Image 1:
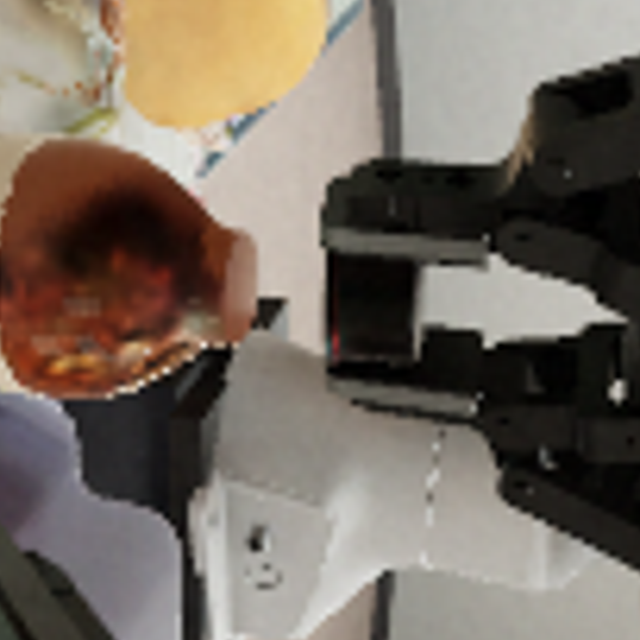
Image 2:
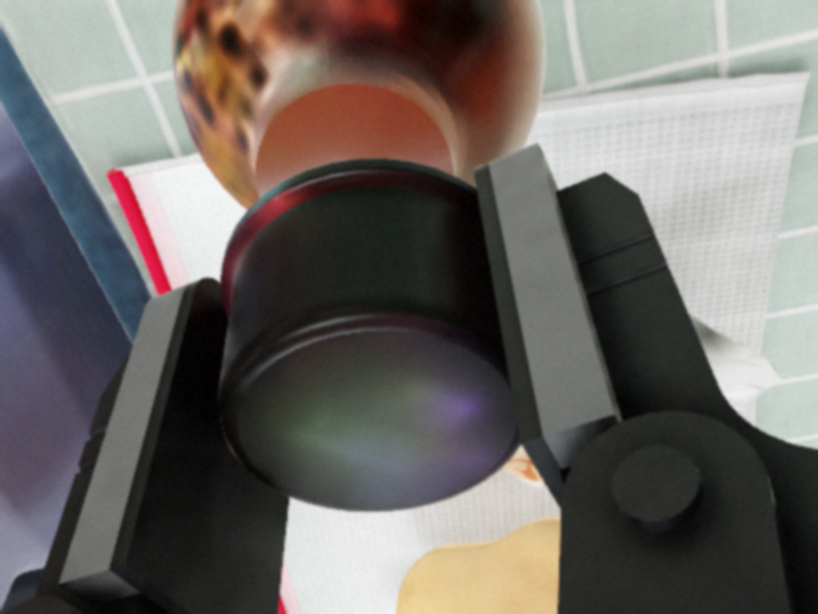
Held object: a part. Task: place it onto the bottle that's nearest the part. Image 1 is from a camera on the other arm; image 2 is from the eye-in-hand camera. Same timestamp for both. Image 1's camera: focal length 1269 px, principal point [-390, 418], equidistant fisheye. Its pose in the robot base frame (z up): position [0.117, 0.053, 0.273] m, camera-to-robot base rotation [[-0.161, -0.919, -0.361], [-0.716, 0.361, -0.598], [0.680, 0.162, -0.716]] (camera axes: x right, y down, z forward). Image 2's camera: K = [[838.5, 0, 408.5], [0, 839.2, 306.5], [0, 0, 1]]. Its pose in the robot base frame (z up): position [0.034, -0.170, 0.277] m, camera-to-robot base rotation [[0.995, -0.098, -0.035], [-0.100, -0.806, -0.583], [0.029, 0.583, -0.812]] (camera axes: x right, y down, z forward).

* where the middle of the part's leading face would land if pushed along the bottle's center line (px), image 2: [374, 191]
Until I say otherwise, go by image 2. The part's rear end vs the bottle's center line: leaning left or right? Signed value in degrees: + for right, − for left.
1.9
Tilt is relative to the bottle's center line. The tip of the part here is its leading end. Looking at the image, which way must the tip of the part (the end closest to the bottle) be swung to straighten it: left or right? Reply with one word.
right
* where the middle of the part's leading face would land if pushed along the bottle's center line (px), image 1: [244, 275]
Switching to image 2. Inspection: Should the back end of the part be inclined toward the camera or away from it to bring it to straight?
The back end should be inclined 7.1° toward the camera.
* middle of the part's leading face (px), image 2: [373, 283]
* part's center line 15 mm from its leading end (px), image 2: [377, 382]
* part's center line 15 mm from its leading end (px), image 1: [396, 292]
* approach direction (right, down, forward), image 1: [-0.68, -0.16, 0.72]
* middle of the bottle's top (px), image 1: [242, 288]
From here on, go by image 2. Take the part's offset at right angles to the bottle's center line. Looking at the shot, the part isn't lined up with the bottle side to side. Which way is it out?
Right
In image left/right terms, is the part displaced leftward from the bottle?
No
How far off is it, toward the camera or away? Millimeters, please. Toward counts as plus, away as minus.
-1.6 mm
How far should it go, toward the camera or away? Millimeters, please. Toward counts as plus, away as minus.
+1.6 mm
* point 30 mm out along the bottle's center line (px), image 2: [348, 312]
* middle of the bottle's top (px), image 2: [354, 179]
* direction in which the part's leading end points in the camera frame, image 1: [-0.76, -0.10, 0.64]
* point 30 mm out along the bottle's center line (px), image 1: [363, 304]
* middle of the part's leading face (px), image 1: [333, 287]
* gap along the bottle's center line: 22.0 mm
